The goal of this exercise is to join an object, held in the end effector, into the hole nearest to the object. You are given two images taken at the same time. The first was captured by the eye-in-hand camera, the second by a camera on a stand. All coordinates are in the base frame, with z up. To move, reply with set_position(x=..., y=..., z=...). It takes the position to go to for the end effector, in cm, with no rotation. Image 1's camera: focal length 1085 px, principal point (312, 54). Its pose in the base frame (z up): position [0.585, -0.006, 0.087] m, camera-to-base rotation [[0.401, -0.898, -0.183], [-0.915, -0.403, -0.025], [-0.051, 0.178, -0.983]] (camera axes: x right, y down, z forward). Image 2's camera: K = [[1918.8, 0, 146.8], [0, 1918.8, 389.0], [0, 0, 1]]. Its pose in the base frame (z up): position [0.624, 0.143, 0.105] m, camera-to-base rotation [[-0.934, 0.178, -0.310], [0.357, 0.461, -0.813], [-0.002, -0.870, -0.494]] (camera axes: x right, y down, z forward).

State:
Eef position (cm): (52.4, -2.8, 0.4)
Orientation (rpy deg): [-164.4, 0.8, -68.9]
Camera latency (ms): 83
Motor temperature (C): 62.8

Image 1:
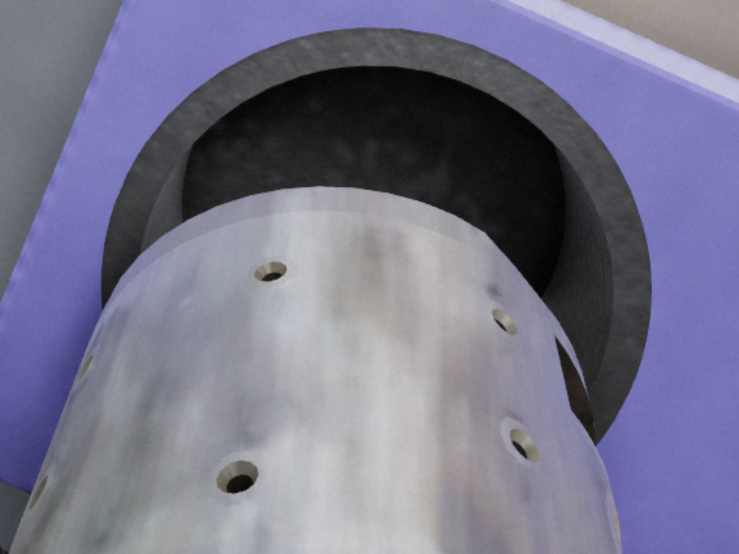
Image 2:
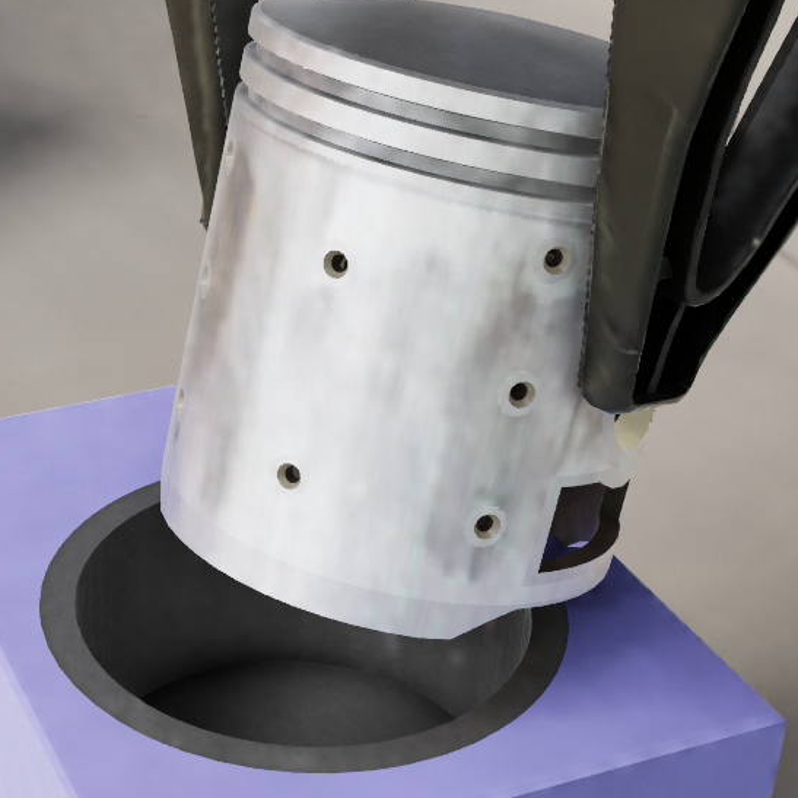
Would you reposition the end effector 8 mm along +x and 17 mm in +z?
set_position(x=53.2, y=-2.8, z=2.1)
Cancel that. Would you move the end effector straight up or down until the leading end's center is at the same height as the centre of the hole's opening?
set_position(x=52.4, y=-2.8, z=-0.4)
